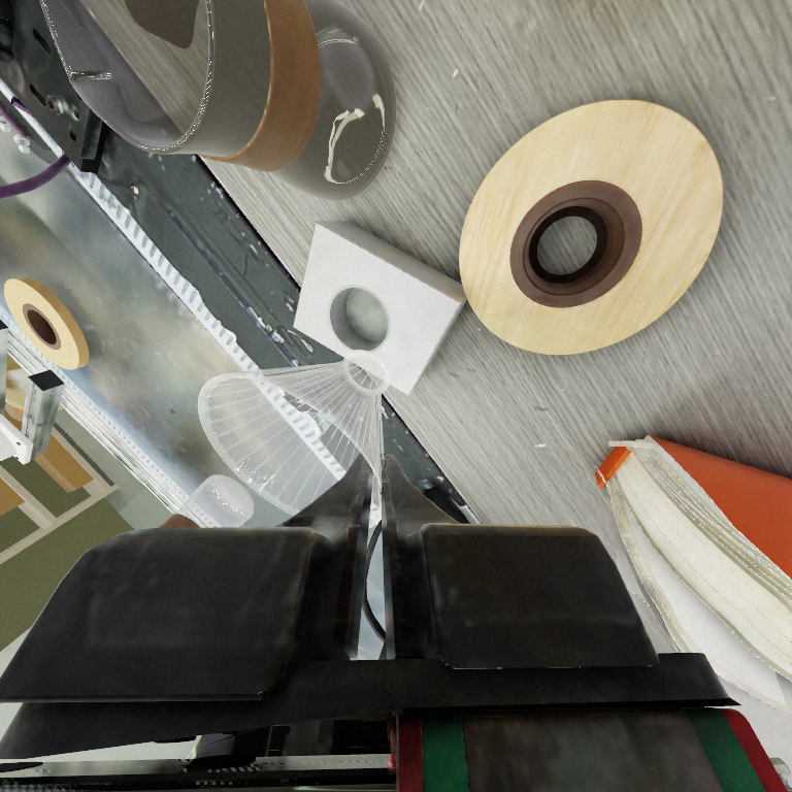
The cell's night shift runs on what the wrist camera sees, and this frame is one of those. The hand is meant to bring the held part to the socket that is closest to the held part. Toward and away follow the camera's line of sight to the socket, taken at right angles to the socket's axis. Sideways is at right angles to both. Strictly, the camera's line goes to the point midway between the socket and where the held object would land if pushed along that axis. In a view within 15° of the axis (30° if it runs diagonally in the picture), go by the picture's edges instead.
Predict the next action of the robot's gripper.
Swing the held part's rear end 6 degrees toward the top of the picture and 6 degrees nearer to the camera, pivoting on its leading end. Move the held part 30.7 mm toward the top of the picture and 1.3 mm further from the camera. Then push it straight in.
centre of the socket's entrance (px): [358, 321]
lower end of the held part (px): [366, 372]
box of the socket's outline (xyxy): [329, 287, 387, 351]
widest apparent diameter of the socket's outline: 67 px
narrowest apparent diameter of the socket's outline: 54 px
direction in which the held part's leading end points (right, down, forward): [0.37, -0.58, 0.73]
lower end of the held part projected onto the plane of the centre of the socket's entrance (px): [384, 355]
